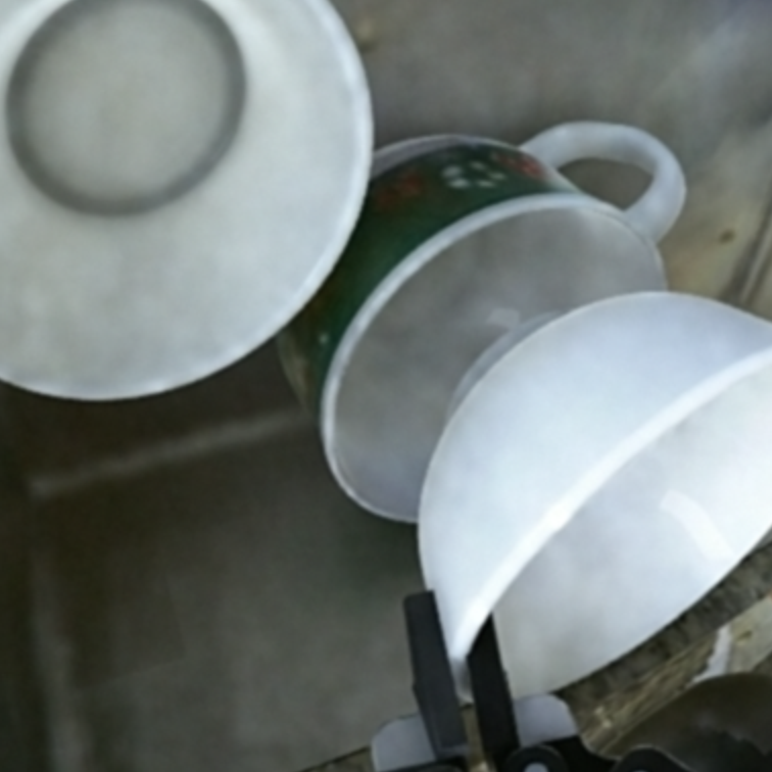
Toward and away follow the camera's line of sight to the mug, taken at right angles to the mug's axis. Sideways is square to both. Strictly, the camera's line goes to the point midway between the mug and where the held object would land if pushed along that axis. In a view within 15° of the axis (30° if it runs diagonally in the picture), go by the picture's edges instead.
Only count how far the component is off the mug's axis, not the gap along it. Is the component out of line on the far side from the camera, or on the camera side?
On the far side from the camera, 6 mm.

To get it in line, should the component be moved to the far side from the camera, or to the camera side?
To the camera side, 6 mm.

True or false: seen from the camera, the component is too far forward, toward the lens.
False

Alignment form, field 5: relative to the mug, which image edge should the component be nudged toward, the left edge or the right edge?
Left edge
